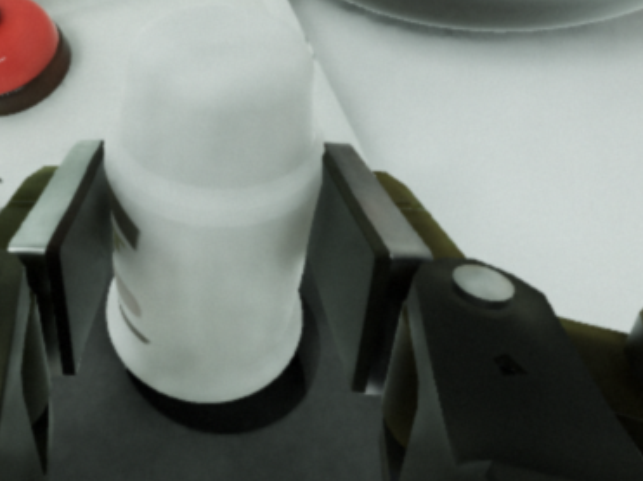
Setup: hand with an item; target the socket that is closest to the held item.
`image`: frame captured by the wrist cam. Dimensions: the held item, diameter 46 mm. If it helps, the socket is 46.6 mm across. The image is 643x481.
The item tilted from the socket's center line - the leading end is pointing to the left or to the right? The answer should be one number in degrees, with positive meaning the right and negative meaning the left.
0
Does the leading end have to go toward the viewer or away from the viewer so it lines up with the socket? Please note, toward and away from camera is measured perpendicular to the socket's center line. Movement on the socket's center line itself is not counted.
Toward
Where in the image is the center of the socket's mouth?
x=218, y=327
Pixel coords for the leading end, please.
x=203, y=304
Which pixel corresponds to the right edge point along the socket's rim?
x=319, y=338
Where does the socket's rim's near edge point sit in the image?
x=212, y=433
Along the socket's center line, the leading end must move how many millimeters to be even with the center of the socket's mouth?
2.6 mm
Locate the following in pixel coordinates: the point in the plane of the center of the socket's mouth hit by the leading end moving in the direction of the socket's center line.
x=203, y=310
